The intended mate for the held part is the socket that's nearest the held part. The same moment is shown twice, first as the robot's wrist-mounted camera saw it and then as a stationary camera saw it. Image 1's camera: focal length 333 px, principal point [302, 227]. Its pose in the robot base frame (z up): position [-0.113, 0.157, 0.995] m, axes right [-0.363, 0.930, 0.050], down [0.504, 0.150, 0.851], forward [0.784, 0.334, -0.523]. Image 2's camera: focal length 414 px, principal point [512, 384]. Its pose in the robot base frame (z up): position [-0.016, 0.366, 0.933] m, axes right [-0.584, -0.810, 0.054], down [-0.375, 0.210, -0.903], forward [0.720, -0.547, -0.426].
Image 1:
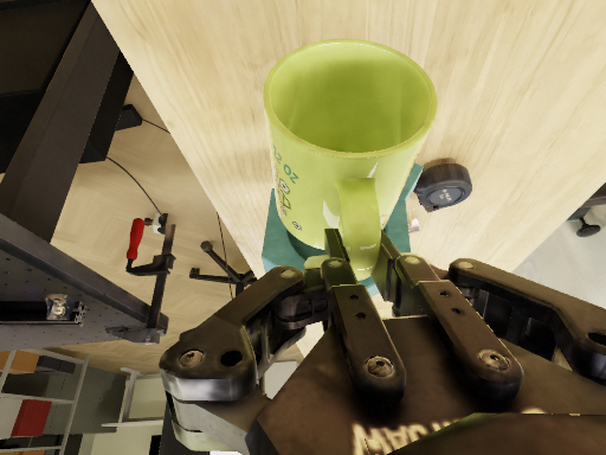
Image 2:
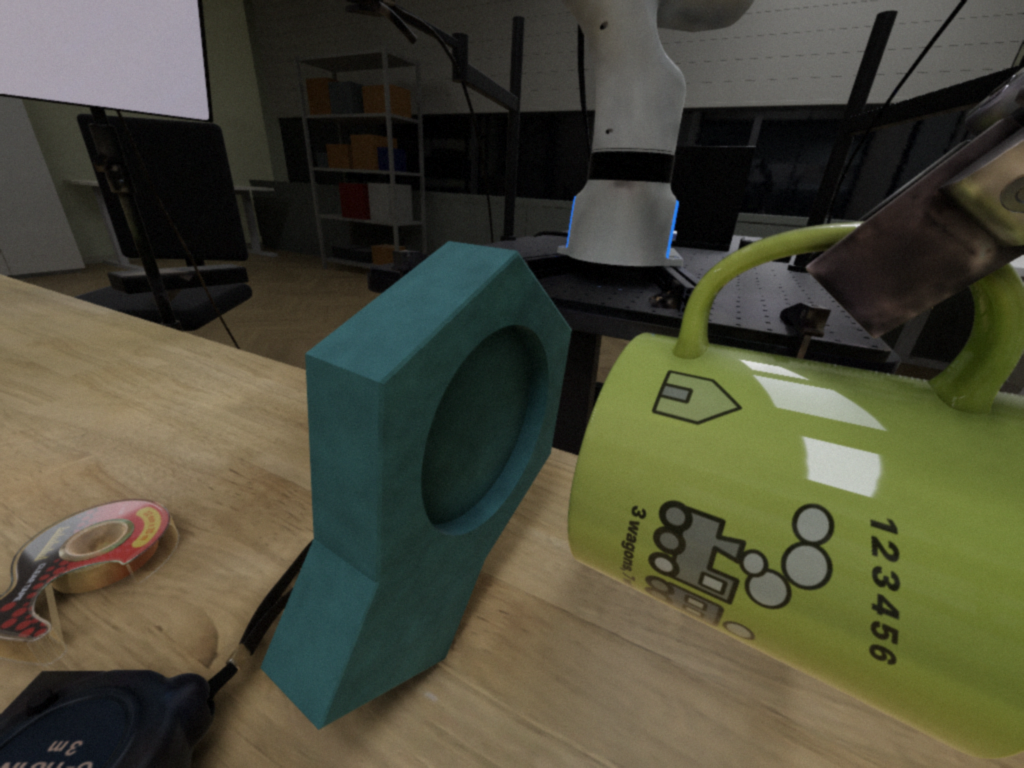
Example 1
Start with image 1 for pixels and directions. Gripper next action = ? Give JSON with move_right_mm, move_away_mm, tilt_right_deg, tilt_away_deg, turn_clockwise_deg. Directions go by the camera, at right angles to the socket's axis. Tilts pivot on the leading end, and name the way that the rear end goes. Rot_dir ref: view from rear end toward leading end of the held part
{"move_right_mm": 5.6, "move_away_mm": 9.5, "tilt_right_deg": -1, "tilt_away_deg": 2, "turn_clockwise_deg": 0}
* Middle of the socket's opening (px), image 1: [337, 224]
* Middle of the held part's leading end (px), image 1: [333, 199]
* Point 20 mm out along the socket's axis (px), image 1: [339, 211]
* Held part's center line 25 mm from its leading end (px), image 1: [336, 179]
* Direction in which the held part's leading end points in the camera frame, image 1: [-0.01, 0.49, 0.87]
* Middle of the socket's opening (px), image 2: [497, 431]
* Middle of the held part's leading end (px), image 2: [617, 446]
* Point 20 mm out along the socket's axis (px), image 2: [539, 448]
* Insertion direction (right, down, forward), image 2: [-0.84, -0.27, 0.47]
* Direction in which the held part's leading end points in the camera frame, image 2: [-0.84, -0.24, 0.49]
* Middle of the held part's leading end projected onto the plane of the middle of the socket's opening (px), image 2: [508, 407]
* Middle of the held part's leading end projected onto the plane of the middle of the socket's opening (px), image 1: [329, 232]
